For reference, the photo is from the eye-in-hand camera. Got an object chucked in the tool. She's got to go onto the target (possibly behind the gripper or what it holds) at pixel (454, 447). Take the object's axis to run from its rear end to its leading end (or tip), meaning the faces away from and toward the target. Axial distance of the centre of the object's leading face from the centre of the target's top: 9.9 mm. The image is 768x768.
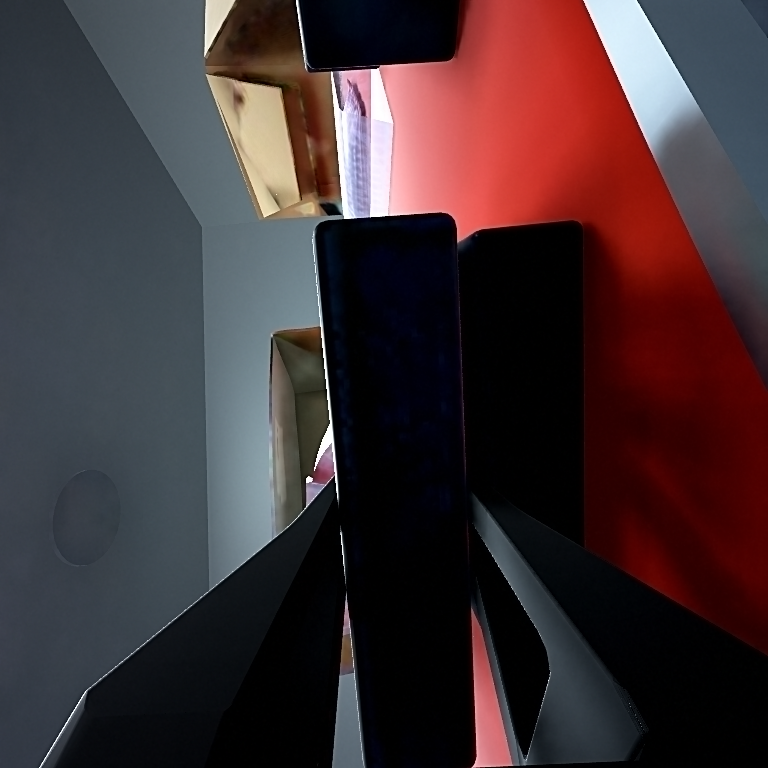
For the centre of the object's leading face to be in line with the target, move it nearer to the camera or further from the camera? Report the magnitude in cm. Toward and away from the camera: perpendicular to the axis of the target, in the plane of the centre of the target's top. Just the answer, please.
further, 1.84 cm
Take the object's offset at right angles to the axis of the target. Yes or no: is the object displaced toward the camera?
Yes
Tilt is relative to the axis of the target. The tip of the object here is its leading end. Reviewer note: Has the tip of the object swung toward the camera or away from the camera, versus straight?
The tip has swung 4° toward the camera.
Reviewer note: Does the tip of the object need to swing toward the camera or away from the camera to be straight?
The tip needs to swing 4° away from the camera.
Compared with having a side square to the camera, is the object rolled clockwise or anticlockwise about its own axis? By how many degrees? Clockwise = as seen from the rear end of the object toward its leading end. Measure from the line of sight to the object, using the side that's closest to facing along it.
clockwise, 23 deg
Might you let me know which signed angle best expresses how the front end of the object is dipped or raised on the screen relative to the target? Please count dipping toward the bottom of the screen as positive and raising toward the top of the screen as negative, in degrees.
+5°
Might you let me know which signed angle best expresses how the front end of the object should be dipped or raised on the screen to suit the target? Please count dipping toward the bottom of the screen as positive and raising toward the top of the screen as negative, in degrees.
-5°
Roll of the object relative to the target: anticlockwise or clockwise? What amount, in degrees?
anticlockwise, 3 deg
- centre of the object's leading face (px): x=445, y=472
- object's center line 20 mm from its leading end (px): x=389, y=476
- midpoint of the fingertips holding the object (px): x=401, y=483
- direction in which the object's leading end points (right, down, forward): [1.00, -0.07, 0.01]
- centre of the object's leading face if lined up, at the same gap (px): x=431, y=451
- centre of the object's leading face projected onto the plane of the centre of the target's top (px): x=472, y=467
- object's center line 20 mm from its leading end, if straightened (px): x=390, y=481
